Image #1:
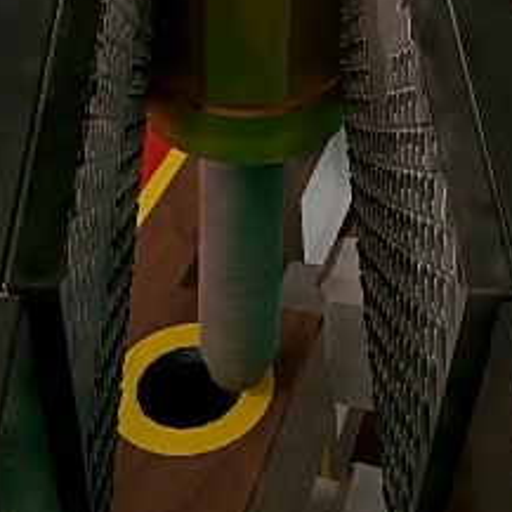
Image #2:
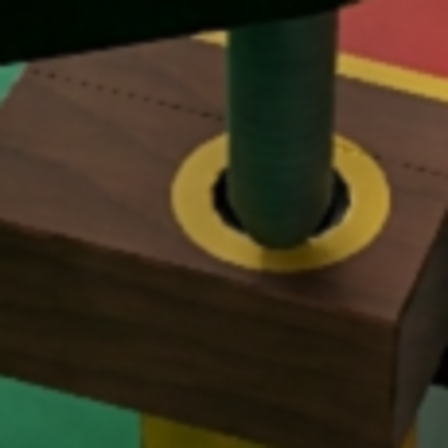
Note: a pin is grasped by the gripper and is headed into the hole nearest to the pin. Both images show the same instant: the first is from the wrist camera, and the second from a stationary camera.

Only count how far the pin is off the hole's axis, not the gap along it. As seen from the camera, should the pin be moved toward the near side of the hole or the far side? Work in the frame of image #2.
far

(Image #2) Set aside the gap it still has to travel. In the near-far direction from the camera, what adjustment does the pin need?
Move it farther from the camera.

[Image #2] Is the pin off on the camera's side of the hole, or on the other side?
the camera's side

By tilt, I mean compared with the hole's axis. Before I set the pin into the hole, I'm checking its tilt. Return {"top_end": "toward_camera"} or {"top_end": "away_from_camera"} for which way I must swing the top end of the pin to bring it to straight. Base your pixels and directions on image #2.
{"top_end": "away_from_camera"}
